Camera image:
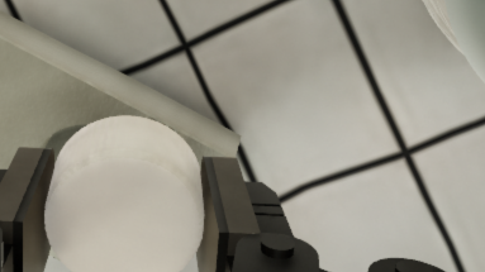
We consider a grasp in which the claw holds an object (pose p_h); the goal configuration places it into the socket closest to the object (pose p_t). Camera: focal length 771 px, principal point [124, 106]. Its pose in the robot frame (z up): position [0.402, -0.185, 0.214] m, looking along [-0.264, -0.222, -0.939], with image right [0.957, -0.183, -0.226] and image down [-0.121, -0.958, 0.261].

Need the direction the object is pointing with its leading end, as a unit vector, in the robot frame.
[-0.16, 0.14, -0.98]
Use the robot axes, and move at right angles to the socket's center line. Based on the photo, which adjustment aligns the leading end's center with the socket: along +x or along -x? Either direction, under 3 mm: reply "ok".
-x
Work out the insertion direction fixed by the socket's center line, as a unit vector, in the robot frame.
[0.00, 0.00, -1.00]
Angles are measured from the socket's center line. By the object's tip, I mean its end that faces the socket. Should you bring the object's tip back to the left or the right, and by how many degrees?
The right, 11°
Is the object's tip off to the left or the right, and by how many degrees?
The left, 11°
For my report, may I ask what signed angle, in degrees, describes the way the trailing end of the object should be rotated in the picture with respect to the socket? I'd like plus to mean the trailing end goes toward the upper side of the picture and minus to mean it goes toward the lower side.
+6°
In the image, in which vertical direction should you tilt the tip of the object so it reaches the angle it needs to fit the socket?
Down
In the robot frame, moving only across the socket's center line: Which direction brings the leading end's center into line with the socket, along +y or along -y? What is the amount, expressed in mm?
9 mm -y
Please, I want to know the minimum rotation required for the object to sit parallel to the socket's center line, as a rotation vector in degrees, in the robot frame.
[-8, -9, 0]
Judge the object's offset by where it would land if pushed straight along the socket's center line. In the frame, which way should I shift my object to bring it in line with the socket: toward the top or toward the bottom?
bottom
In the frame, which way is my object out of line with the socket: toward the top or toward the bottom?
top
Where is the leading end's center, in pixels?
[127, 184]
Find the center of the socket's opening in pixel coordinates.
[89, 185]
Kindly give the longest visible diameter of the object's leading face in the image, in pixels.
149
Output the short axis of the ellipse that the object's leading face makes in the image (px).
132
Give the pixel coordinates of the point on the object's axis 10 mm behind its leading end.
[125, 207]
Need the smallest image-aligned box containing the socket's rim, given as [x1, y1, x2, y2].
[29, 124, 152, 244]
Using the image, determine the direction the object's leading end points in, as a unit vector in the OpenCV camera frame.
[0.04, -0.37, 0.93]
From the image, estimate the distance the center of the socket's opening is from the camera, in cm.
19.6 cm
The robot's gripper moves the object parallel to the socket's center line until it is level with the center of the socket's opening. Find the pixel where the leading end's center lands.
[152, 143]
